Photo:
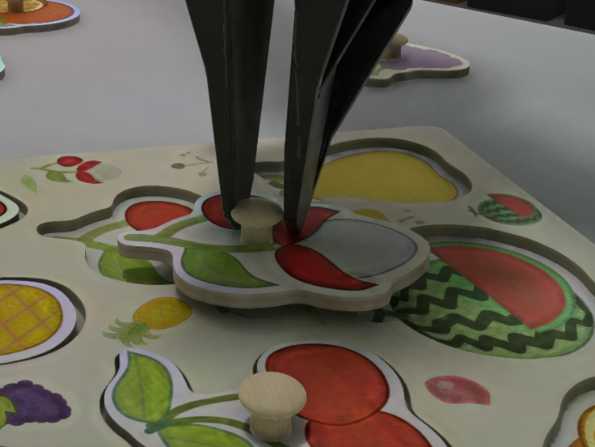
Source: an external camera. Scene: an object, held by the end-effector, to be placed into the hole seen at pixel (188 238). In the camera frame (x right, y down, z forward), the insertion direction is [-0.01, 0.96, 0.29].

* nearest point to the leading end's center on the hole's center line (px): (188, 224)
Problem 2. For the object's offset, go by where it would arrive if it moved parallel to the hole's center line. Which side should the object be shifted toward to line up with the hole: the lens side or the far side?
the far side
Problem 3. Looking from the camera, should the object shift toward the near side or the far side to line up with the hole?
Far side
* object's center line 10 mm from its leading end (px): (274, 220)
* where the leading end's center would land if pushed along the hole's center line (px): (272, 271)
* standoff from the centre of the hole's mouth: 4.3 mm
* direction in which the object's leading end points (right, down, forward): [0.00, 0.95, 0.30]
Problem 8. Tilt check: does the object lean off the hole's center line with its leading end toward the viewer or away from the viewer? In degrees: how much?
0°
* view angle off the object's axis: 62°
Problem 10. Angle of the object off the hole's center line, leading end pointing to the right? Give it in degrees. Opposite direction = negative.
1
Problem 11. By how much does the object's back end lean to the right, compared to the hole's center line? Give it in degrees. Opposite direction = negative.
-1
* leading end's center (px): (273, 256)
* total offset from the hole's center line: 27.9 mm
